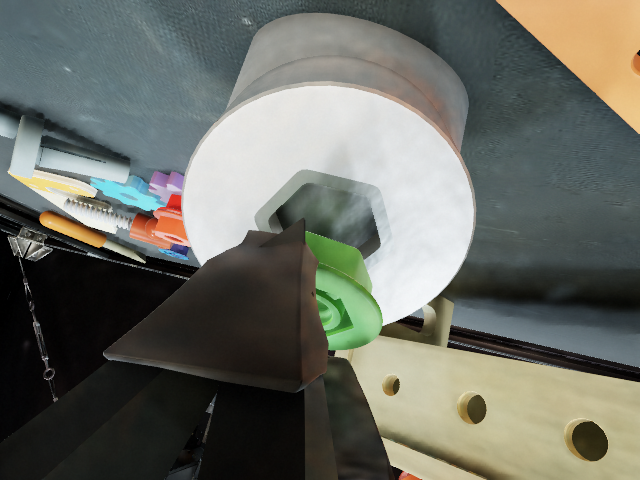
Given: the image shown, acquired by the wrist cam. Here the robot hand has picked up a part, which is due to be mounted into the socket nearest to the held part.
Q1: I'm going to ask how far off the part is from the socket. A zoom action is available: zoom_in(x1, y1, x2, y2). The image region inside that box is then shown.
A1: zoom_in(260, 140, 470, 350)
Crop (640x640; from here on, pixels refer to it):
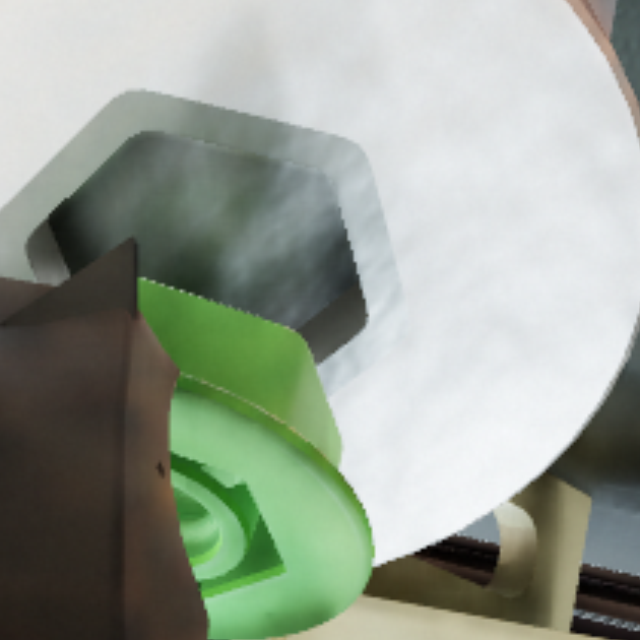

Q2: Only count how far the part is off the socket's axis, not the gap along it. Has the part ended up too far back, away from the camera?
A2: Yes

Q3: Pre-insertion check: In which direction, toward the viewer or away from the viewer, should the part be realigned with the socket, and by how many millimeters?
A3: Toward the viewer, 6.4 mm

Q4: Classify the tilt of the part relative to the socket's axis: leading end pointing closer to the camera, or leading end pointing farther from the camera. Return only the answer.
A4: Closer

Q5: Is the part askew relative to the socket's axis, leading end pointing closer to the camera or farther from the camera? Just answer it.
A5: Closer

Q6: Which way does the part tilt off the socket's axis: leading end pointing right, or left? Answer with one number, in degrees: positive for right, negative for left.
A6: 9.2
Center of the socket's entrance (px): [197, 284]
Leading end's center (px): [180, 391]
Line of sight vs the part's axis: 54.3°
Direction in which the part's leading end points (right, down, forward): [0.26, -0.73, 0.63]
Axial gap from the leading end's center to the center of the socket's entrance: 5.9 mm
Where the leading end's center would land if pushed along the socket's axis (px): [186, 347]
